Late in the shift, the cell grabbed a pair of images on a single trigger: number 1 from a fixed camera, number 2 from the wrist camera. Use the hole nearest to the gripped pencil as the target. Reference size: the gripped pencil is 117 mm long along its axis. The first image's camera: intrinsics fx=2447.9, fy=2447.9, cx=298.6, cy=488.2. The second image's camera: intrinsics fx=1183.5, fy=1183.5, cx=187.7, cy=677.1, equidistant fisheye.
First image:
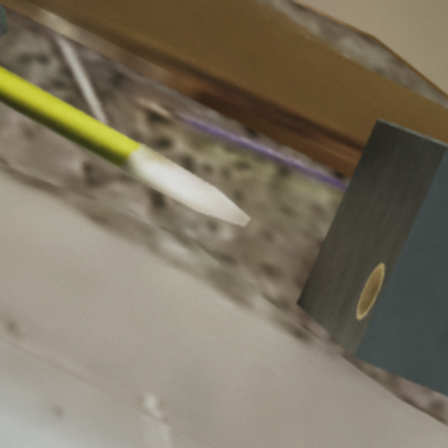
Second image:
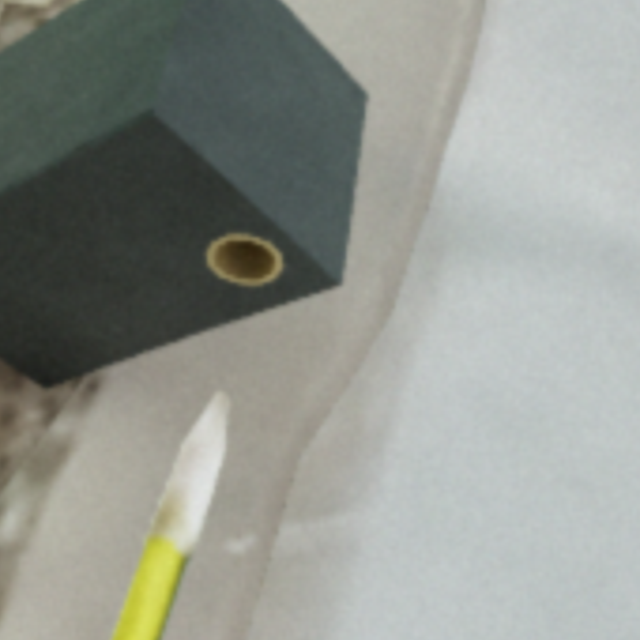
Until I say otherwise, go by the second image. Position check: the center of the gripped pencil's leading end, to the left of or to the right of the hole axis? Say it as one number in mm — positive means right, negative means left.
0.6
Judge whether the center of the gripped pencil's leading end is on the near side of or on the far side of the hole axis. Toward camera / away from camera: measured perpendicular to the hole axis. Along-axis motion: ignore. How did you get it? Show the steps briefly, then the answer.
The second image: leading end at [222, 396], hole at [244, 260]
The first image: leading end at [248, 222], hole at [370, 291]
Let g be the gap along the axis, d the offset away from the second image's camera, and s the offset to the right in the second image
s ≈ 0.6 mm
In the second image it looks 18.1 mm out along the axis: 0.79 g + 0.62 d = 18.1
In the first image it looks -2.7 mm across the axis (down is positive): 0.66 d + 0.75 s = -2.7
Solving: g = 26.7 mm, d = -4.8 mm
Answer: near side
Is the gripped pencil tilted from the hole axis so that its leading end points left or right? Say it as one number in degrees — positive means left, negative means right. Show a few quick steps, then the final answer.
Leading end at [222, 396]
30 mm back along its center line: [151, 597]
If it were straight, that would be at [182, 605]
The difference has a component of 31.6 px left
At about 8.29 px/mm, that's 31.6 / 8.29 = 3.8 mm
Its tail end leans asin(3.8 / 30) = 7° that way, so its leading end points right
Answer: -7
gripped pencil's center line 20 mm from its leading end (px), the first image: [150, 167]
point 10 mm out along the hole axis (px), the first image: [321, 270]
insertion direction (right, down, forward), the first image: [0.90, 0.36, 0.24]
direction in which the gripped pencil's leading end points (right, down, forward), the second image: [0.30, -0.90, 0.31]
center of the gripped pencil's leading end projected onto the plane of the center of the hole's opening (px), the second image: [252, 241]
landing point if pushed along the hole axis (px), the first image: [381, 279]
